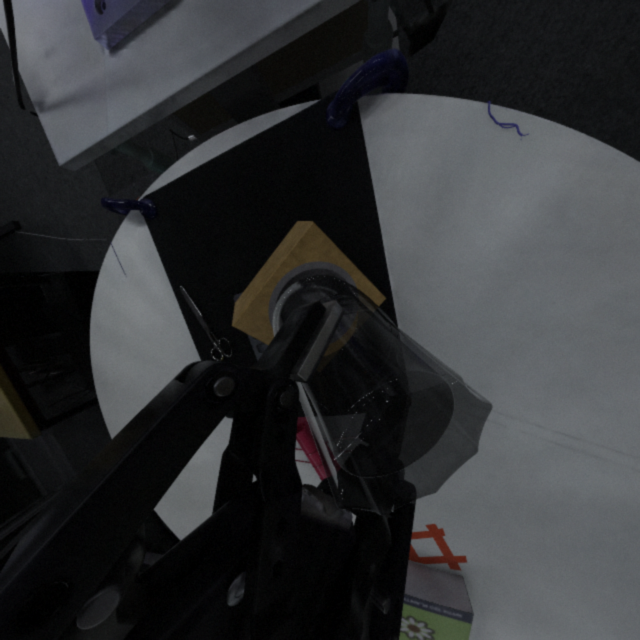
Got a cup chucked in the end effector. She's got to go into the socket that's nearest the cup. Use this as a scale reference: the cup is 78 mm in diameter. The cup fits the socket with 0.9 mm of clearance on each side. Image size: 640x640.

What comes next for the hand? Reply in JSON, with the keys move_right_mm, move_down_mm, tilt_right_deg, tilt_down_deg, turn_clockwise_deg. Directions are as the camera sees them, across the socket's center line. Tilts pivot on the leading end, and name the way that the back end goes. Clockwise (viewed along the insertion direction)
{"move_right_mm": 6.0, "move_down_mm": 1.4, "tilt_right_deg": 3, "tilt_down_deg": 4, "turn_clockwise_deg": 0}
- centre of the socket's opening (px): (316, 309)
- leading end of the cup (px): (319, 320)
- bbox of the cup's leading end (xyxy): [272, 274, 360, 360]
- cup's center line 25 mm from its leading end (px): (328, 332)
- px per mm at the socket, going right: 1.0
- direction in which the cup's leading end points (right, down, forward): [-0.27, -0.36, 0.89]
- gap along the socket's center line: 26.5 mm
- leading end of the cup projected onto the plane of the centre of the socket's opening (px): (310, 309)
